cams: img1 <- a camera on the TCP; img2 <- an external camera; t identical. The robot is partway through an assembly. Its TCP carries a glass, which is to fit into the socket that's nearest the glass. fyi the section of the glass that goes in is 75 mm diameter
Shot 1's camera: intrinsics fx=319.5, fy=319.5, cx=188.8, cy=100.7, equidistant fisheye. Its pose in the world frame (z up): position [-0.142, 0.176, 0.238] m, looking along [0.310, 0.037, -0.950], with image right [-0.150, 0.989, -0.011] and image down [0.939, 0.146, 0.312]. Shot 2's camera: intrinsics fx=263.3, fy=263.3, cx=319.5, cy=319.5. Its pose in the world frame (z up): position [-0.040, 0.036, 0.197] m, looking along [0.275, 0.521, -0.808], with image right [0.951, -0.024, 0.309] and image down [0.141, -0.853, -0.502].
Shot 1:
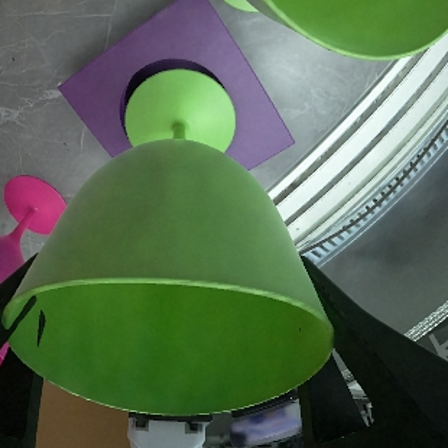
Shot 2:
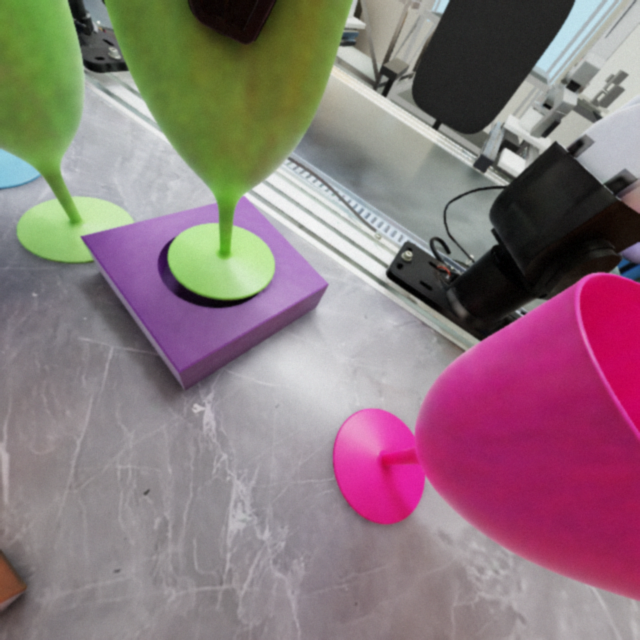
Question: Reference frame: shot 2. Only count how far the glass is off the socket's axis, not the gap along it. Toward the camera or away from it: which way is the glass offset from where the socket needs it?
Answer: Away
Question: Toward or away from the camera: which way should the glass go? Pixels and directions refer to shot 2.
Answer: Toward the camera
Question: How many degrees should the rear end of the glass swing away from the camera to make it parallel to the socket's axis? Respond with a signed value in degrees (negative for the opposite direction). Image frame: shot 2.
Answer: -0.8
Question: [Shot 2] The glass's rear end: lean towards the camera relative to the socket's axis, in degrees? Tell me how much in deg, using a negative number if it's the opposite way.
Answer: -0.8
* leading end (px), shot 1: (180,123)
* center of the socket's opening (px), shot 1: (174,114)
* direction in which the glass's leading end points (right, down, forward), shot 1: [0.00, -0.32, 0.95]
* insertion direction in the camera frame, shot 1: [0.01, -0.31, 0.95]
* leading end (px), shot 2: (224,259)
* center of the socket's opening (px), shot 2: (216,264)
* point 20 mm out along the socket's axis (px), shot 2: (216,245)
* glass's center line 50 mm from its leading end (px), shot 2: (226,201)
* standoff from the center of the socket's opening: 2 mm
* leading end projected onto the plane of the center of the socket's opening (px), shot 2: (224,261)
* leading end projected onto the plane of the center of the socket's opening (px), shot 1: (180,121)
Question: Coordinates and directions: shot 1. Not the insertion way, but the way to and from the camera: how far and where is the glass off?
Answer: 5 mm too far from the camera
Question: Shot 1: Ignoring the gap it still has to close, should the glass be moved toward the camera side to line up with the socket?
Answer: Yes
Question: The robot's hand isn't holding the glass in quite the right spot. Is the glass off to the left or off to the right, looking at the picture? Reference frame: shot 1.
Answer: It's off to the right.
